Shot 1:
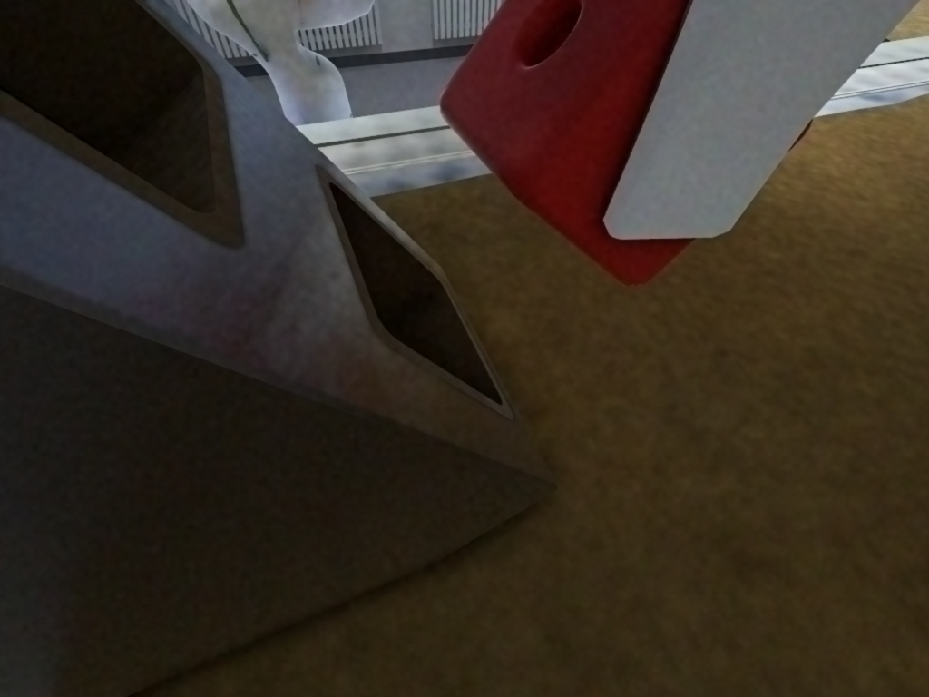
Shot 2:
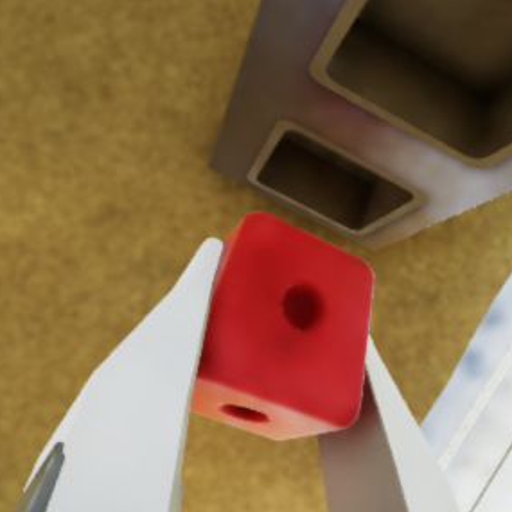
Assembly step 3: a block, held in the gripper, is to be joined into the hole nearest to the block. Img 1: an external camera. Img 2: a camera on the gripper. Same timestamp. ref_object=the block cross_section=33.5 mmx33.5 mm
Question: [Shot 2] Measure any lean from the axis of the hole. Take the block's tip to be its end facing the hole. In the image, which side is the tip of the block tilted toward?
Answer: Left
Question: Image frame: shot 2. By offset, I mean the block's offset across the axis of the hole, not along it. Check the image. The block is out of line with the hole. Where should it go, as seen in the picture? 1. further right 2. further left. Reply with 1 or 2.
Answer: 1
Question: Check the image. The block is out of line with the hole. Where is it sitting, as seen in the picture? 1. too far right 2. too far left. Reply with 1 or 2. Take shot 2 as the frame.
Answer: 2
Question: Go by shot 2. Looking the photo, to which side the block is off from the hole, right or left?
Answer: Left
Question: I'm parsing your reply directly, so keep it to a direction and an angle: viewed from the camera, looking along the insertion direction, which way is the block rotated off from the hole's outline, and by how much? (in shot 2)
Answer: clockwise 5°
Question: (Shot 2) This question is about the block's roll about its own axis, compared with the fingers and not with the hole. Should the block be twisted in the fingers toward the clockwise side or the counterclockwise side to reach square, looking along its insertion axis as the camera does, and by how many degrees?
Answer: the clockwise side, 3 degrees
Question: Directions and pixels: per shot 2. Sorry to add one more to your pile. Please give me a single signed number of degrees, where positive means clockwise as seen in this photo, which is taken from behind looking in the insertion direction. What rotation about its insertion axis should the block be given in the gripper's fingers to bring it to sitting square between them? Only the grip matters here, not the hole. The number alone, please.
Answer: 3
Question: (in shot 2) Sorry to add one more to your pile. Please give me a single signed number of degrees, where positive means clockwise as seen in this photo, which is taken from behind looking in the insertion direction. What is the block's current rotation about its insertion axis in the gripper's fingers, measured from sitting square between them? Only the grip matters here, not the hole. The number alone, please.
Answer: -3
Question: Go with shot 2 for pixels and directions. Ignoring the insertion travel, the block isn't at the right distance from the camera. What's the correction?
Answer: Move it farther from the camera.
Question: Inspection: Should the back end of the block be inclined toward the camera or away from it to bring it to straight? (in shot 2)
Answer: The back end should be inclined 13° away from the camera.
